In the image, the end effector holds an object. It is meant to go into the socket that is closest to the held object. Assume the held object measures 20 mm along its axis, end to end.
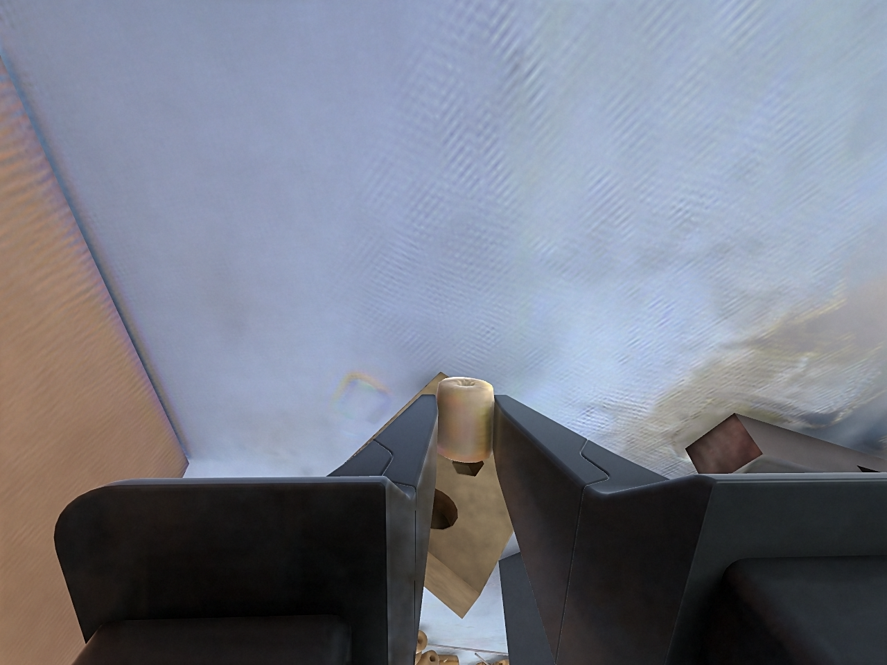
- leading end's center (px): [462, 450]
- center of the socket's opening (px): [432, 507]
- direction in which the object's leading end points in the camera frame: [-0.03, 0.97, 0.26]
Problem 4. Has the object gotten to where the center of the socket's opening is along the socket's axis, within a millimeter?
no
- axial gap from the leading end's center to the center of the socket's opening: 33.1 mm
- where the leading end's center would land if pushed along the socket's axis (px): [439, 507]
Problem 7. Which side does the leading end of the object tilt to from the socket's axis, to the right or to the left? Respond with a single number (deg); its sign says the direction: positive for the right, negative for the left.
16.4
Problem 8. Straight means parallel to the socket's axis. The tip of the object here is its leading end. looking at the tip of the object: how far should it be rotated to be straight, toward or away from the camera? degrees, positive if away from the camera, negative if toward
+21.9°
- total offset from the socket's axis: 2.5 mm
